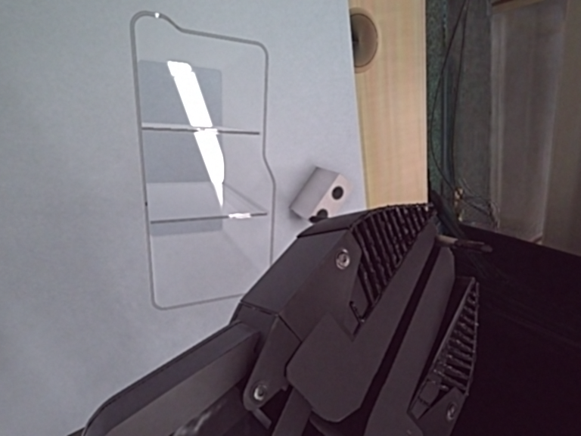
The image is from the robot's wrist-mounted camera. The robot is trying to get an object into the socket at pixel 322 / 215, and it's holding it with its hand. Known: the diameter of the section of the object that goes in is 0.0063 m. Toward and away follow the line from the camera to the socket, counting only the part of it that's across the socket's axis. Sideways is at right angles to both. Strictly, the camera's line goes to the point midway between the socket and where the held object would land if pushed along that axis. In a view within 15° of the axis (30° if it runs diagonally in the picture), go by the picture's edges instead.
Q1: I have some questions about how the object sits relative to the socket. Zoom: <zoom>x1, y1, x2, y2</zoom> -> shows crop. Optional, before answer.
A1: <zoom>270, 170, 370, 270</zoom>
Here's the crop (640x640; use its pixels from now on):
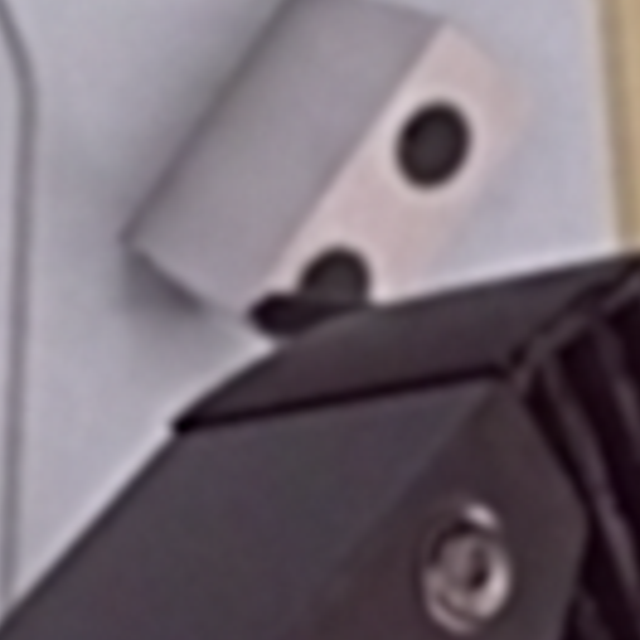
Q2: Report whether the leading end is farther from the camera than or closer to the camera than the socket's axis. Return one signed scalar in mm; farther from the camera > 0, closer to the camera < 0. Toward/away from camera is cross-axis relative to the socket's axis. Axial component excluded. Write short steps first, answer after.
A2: Leading end at x=265, y=312, socket at x=333, y=289
Gap along the axis ≈ 0.7 mm
Pushed straight in, it lands at x=262, y=310
Its miss has a component of 51.2 px closer to the camera
Scale that way ≈ 6.63 px/mm
Offset = 51.2 / 6.63 = 7.7 mm
Final answer: -7.7
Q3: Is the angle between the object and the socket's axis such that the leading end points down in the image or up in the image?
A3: Down
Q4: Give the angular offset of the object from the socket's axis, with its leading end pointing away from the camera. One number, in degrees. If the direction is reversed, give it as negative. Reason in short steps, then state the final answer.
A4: If it were straight, the object would be seen about 34° from end-on
It's seen about 24° from end-on
Its tail end leans 34 - 24 = 10° closer to the camera, so its leading end points farther from the camera
Final answer: 10
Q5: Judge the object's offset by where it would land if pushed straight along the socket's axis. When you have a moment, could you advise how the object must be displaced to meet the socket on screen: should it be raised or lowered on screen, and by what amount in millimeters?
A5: Raised, 6.6 mm
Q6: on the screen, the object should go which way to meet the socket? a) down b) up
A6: b
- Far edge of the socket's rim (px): x=362, y=306
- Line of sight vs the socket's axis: 35°
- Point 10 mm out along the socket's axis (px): x=375, y=312
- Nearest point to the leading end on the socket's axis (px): x=336, y=290
